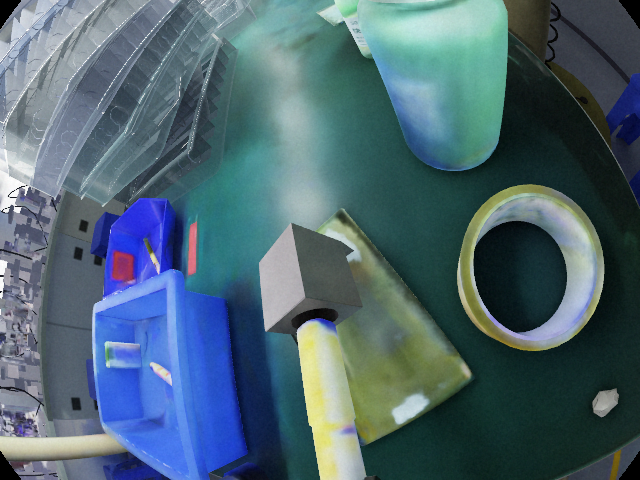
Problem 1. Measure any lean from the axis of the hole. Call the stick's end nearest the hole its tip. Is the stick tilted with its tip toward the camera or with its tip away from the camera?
It's tilted 8° with its tip away from the camera.
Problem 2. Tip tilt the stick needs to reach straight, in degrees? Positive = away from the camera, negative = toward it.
-8°
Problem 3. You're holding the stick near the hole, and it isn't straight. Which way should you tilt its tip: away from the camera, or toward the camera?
toward
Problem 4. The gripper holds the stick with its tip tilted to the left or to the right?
The tip is tilted to the right.
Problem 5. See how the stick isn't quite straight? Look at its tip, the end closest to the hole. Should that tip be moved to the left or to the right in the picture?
Left
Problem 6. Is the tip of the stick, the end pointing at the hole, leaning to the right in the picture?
Yes
